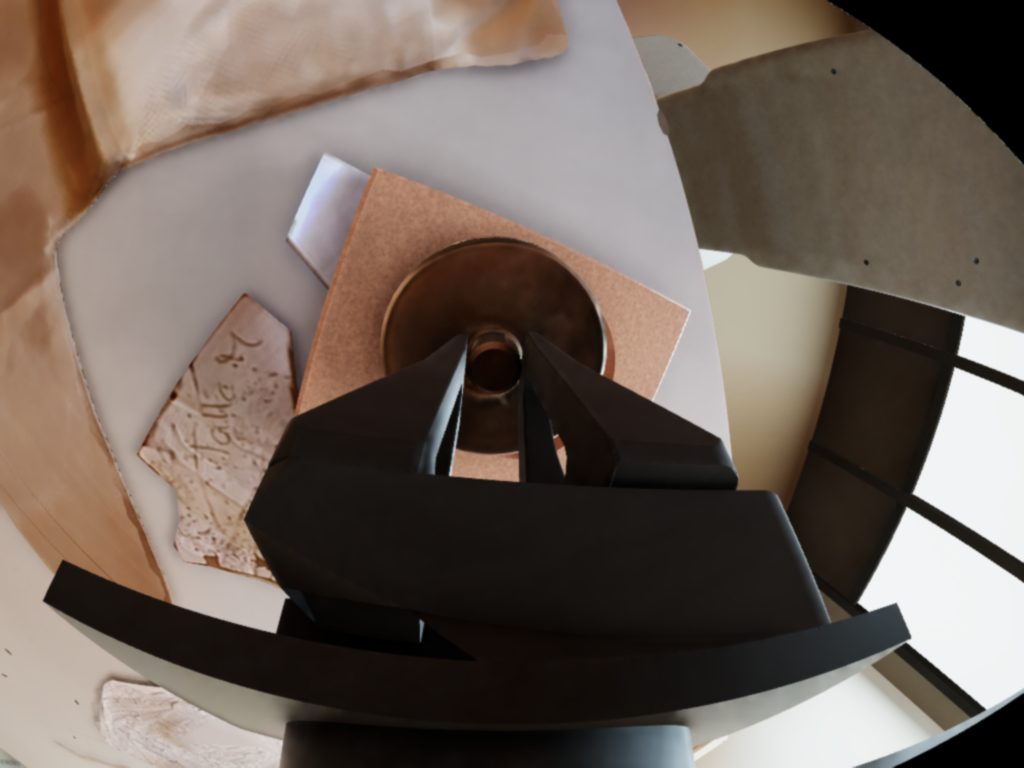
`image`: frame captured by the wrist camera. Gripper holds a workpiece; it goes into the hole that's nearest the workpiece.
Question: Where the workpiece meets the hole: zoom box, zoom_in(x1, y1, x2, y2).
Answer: zoom_in(280, 0, 830, 550)
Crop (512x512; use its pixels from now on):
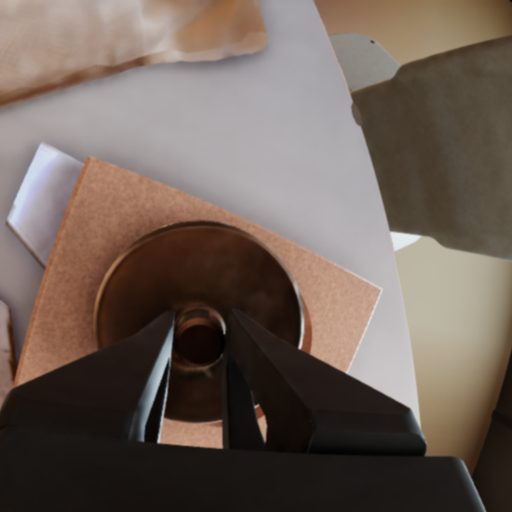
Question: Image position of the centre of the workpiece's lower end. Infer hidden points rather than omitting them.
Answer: [198, 319]
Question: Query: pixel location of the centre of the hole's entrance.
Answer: [237, 349]
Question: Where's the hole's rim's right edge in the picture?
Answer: [311, 341]
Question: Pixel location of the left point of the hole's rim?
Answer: [150, 358]
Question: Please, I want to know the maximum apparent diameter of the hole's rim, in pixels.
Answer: 172
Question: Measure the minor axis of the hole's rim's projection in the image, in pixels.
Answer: 152
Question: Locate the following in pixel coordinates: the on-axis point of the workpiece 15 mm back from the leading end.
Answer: [199, 331]
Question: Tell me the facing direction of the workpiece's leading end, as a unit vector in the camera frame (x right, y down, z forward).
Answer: [-0.05, -0.35, 0.93]
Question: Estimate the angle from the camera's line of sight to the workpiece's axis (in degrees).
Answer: 15
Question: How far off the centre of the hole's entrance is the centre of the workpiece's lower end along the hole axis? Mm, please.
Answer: 11.5 mm
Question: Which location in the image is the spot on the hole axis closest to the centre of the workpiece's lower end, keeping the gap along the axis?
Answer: [248, 358]
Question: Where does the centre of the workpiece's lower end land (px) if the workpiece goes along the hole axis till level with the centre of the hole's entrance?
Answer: [190, 312]
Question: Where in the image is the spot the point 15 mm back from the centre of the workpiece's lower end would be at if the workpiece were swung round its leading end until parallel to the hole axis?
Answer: [212, 330]
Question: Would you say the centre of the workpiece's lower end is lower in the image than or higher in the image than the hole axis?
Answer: Higher
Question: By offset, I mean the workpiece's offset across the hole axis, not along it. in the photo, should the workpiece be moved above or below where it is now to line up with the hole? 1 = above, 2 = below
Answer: 2
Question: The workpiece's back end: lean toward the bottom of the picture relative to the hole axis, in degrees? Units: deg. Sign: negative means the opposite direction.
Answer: +1
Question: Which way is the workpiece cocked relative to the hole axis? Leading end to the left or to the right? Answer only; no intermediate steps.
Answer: Right
